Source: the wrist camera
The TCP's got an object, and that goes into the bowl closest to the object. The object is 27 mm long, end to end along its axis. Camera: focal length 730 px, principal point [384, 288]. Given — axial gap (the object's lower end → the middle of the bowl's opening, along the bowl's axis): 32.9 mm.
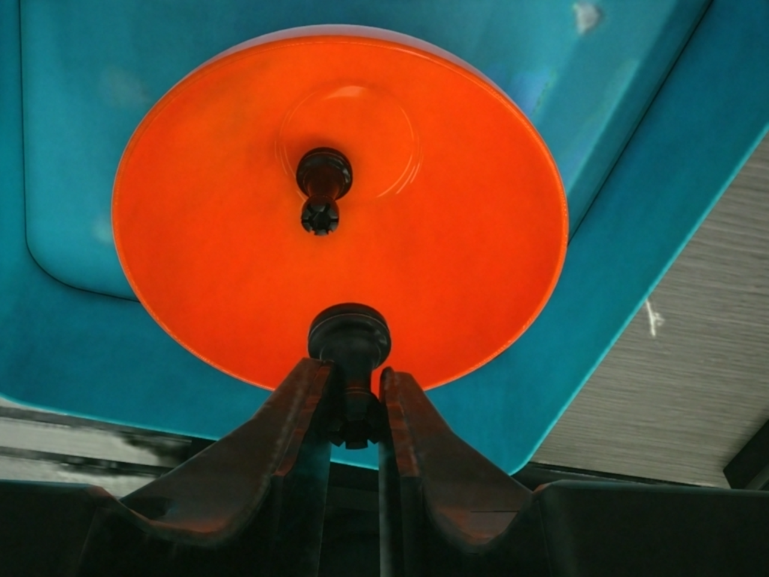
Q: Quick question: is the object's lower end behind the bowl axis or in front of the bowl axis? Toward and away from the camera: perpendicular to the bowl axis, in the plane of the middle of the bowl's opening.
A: In front
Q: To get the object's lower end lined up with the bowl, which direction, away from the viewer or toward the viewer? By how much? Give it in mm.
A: Away, 6.0 mm
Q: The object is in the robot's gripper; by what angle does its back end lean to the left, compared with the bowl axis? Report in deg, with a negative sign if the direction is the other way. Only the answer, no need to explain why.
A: -5
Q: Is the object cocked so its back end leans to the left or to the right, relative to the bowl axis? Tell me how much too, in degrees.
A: Right, 5 degrees
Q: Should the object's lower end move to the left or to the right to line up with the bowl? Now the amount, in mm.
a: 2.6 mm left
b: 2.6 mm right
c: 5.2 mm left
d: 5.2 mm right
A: a
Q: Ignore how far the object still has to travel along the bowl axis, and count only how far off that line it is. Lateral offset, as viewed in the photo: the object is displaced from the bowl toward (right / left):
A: Right
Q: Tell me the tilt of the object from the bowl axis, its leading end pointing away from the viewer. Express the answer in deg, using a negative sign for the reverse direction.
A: 1
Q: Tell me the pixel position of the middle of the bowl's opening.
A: [341, 256]
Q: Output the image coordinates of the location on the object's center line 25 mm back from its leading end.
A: [355, 422]
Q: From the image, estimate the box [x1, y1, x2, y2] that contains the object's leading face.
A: [307, 300, 388, 359]
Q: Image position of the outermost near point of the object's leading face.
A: [350, 300]
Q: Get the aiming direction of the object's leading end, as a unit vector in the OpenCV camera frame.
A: [-0.09, -0.64, 0.76]
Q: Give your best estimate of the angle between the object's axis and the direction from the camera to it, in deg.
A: 44 degrees
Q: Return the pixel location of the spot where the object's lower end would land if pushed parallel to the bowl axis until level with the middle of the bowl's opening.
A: [353, 238]
